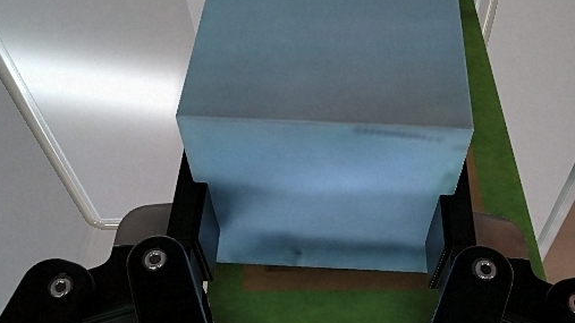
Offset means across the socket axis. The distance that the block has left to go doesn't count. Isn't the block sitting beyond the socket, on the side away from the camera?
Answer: No

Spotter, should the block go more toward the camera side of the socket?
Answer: No

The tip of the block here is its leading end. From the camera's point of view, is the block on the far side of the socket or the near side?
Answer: The near side

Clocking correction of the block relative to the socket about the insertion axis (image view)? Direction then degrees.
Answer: CCW 4 deg

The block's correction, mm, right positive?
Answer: 12 mm

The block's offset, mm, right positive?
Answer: -12 mm
